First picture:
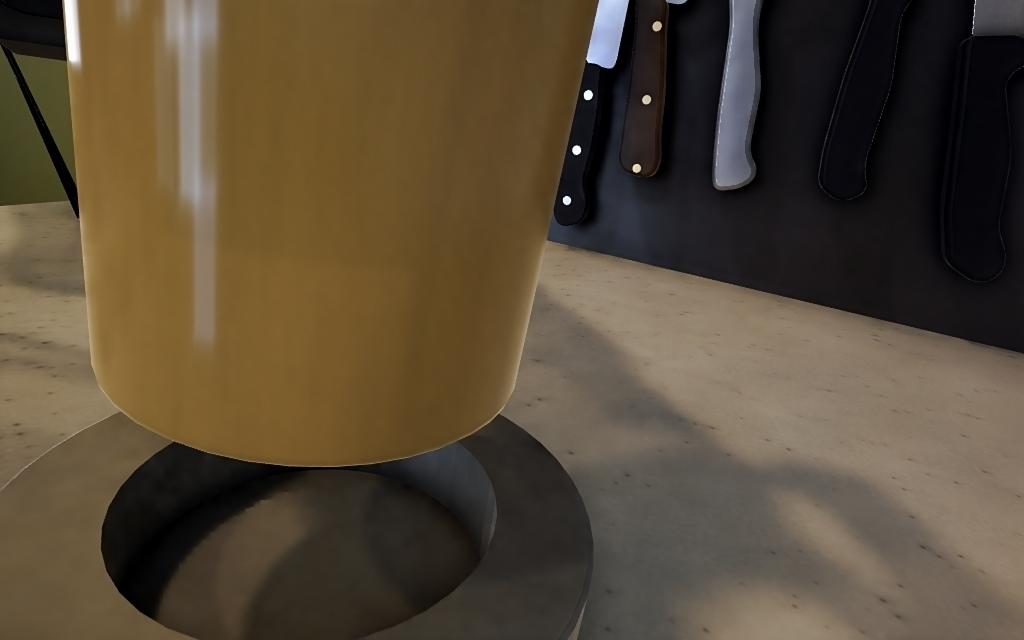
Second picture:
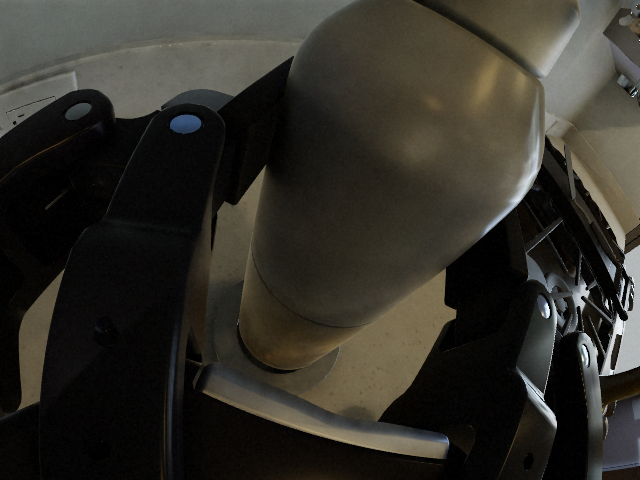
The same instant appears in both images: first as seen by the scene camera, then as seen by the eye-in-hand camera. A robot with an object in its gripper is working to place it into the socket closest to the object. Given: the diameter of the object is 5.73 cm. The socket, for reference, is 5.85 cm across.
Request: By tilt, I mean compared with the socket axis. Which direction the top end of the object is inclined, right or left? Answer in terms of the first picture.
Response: It is inclined to the right.
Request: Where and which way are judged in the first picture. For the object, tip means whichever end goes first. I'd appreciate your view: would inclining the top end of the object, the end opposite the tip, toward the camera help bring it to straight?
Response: No
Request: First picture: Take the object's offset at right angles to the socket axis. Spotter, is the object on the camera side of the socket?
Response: No
